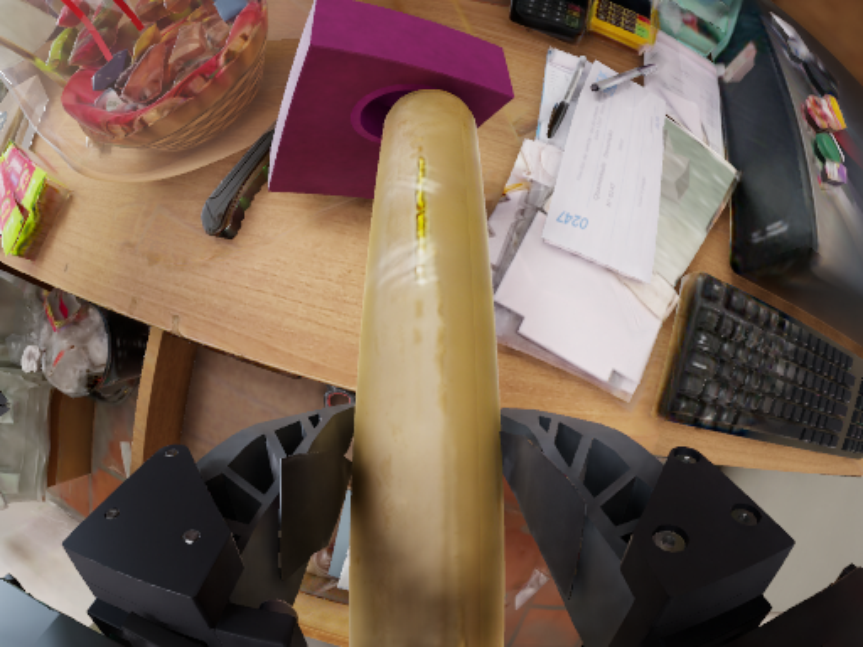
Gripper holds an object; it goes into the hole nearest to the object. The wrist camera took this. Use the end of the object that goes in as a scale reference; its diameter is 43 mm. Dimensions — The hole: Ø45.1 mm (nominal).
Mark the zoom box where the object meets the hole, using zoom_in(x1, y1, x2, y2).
zoom_in(190, 0, 680, 490)
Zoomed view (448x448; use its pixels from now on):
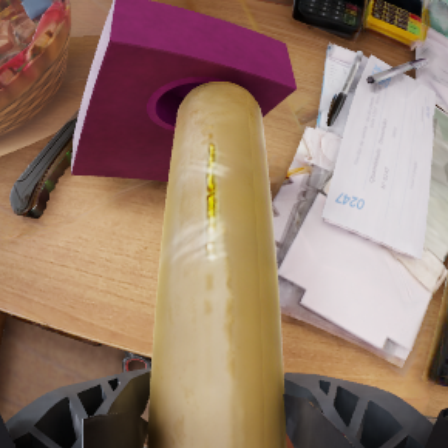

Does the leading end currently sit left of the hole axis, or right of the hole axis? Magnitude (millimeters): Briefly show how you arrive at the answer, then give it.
Leading end at (219, 113), hole at (196, 107)
Gap along the axis ≈ 9.0 mm
Pushed straight in, it lands at (218, 99)
Its miss has a component of 21.9 px right
Scale that way ≈ 1.87 px/mm
Offset = 21.9 / 1.87 = 11.7 mm
Answer: 11.7 mm right

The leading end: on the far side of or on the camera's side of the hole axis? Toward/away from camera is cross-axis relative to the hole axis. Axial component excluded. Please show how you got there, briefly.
Leading end at (219, 113), hole at (196, 107)
Gap along the axis ≈ 9.0 mm
Pushed straight in, it lands at (218, 99)
Its miss has a component of 6.1 px towards the camera
Scale that way ≈ 1.04 px/mm
Offset = 6.1 / 1.04 = 5.9 mm
Answer: Camera's side

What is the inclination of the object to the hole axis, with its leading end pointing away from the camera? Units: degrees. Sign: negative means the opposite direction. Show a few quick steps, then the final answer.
If it were straight, the object would be seen about 56° from end-on
It's seen about 37° from end-on
Its tail end leans 56 - 37 = 19° towards the camera, so its leading end points away from the camera
Answer: 19

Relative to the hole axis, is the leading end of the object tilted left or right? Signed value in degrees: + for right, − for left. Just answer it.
4

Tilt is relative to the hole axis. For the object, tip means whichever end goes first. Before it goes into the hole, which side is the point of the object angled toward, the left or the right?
It's angled toward the right.
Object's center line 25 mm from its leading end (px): (219, 143)
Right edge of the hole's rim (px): (238, 104)
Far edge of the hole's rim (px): (199, 128)
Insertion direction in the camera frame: [-0.08, -0.99, 0.08]
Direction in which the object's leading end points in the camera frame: [0.00, -0.92, 0.40]
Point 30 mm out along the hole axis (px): (200, 154)
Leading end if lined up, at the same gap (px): (197, 120)
